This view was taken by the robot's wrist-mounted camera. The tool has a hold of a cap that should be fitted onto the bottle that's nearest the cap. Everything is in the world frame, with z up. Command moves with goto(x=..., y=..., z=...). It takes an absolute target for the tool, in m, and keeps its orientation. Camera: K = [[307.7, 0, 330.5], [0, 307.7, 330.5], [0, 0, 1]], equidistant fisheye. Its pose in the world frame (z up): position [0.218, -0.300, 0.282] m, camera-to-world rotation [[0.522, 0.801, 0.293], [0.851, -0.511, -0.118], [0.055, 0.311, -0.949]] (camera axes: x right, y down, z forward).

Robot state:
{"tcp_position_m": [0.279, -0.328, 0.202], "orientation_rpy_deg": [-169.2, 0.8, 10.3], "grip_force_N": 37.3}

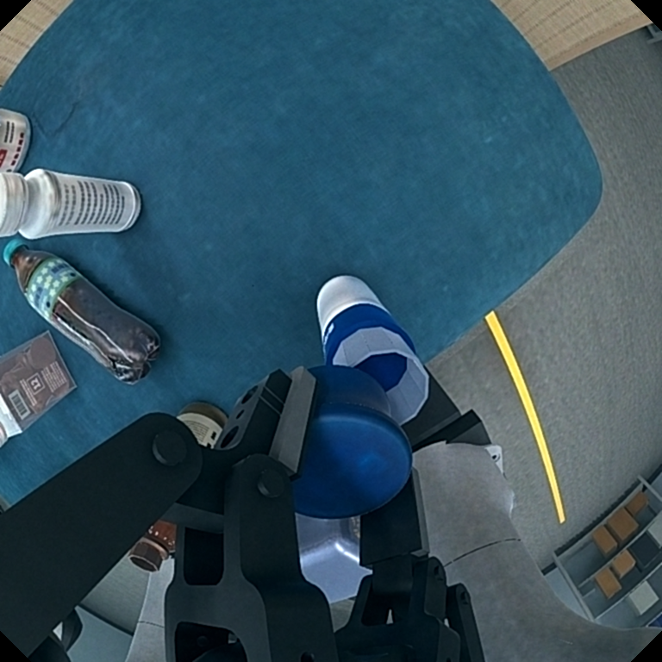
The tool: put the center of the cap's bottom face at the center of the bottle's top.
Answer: goto(x=0.286, y=-0.306, z=0.193)

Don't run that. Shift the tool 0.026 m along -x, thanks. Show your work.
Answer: Now at [0.279, -0.328, 0.202]
Move by [-0.026, 0.000, 0.000]
x: 0.279 - 0.026 = 0.253
y: -0.328 + 0.000 = -0.328
z: 0.202 + 0.000 = 0.202
So: goto(x=0.253, y=-0.328, z=0.202)
